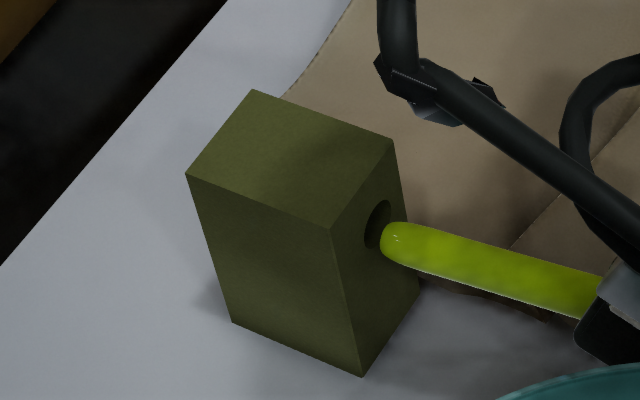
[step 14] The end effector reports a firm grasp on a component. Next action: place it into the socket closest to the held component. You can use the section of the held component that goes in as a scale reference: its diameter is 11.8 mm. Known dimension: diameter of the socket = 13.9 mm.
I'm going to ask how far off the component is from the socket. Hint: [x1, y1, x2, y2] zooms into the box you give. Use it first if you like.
[330, 110, 570, 350]
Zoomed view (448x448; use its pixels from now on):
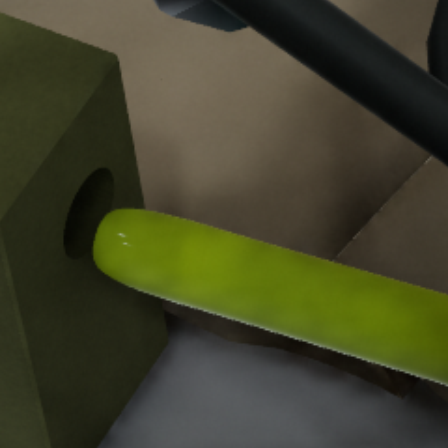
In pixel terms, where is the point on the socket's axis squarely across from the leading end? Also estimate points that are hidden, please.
(98, 217)
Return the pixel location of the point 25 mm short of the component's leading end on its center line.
(262, 284)
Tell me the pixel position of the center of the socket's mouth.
(89, 213)
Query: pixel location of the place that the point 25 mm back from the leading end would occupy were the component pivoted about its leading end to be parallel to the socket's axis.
(256, 297)
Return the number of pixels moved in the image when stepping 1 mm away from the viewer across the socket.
2.8
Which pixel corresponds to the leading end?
(103, 237)
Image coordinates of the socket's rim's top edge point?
(106, 167)
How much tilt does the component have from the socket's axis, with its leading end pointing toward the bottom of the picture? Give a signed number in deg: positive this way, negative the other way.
5
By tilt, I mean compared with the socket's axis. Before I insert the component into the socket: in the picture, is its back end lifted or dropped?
Lifted
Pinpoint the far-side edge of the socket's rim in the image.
(107, 220)
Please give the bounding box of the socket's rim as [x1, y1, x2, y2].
[63, 167, 114, 259]
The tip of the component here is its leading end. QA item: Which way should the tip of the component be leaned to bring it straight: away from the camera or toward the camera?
The tip should be leaned 2° away from the camera.
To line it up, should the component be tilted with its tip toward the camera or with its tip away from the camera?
Tilt it 2° with its tip away from the camera.
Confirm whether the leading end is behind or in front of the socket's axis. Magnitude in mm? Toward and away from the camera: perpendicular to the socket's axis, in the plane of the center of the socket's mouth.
4 mm behind
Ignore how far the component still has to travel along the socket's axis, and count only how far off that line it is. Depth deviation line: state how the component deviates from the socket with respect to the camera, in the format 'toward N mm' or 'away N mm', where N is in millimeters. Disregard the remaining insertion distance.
away 4 mm
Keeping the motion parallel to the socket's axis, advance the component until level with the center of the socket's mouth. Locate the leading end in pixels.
(93, 233)
